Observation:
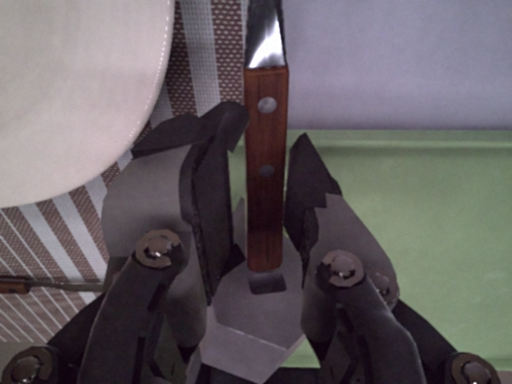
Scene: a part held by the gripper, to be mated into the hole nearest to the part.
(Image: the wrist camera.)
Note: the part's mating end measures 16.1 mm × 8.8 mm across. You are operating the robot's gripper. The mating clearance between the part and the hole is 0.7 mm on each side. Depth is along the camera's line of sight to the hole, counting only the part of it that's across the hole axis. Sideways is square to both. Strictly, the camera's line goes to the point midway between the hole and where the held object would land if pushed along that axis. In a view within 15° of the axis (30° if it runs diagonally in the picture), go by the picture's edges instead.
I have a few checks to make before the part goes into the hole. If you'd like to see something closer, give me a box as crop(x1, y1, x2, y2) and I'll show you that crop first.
crop(200, 190, 360, 350)
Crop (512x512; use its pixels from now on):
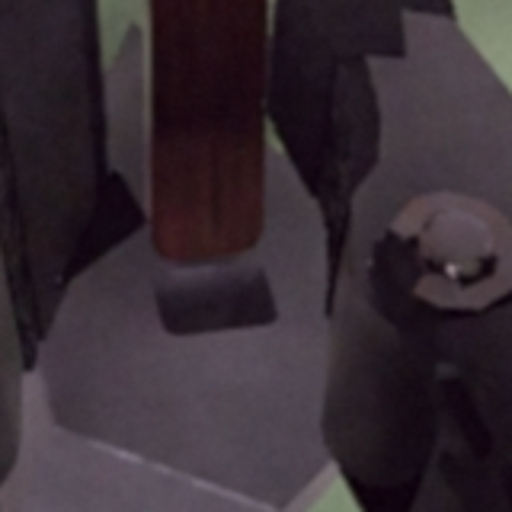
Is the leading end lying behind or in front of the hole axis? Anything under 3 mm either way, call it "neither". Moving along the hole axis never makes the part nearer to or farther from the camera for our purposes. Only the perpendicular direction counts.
Behind
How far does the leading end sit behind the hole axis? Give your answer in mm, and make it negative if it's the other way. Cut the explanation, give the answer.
6
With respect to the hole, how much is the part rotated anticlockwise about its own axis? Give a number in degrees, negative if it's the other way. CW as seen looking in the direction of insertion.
-7
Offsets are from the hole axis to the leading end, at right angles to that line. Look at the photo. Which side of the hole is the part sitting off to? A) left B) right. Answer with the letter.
A
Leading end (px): [204, 236]
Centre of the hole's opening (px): [214, 298]
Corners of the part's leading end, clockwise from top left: [154, 218], [245, 206], [256, 255], [161, 267]
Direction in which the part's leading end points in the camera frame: [0.01, 0.69, 0.72]
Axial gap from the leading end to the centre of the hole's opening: 4 mm
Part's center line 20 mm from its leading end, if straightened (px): [241, 154]
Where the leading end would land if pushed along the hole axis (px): [197, 252]
